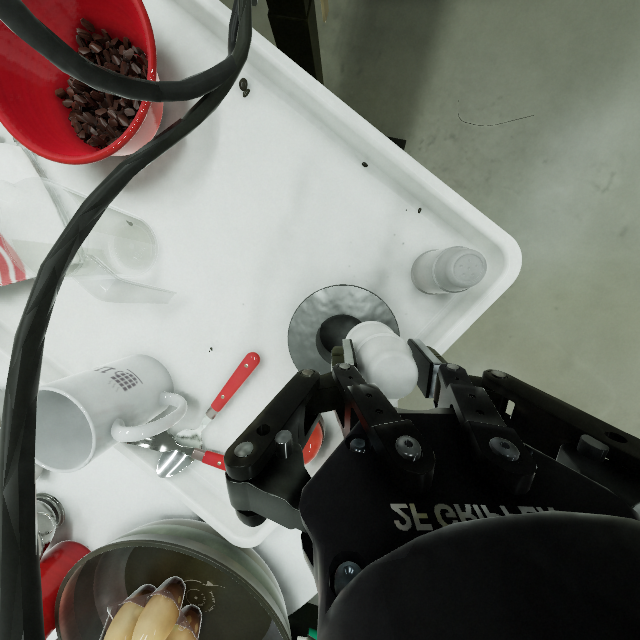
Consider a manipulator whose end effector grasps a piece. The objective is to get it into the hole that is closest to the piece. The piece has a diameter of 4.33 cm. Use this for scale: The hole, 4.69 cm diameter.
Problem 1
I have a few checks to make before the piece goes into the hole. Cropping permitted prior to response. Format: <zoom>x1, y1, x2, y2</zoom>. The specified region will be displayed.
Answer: <zoom>270, 230, 480, 440</zoom>
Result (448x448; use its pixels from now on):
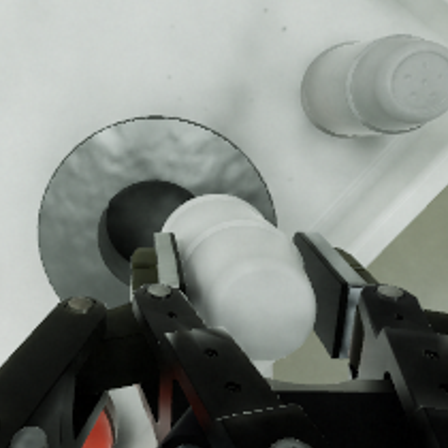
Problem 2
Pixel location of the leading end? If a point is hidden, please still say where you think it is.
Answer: (214, 250)
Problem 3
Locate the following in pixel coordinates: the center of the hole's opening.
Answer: (154, 237)
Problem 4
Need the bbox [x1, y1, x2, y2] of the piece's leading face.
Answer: [157, 193, 272, 305]
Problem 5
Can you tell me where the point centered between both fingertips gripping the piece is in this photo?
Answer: (230, 260)
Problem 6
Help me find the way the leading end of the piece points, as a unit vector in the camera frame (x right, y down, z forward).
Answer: [0.03, -0.11, 0.99]
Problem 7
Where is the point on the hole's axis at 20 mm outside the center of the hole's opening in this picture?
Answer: (153, 250)
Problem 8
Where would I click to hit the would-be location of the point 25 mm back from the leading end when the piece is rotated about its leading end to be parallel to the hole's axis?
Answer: (221, 270)
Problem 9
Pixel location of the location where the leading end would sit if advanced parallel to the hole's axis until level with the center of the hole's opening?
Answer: (211, 242)
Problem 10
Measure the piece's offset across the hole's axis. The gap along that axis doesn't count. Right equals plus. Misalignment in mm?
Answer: 23.1 mm
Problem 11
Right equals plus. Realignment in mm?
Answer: -23.1 mm
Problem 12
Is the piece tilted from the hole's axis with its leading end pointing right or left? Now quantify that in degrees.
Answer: 5° left
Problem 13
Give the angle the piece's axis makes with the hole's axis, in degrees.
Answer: 5
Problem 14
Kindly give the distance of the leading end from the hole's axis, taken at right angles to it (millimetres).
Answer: 23.1
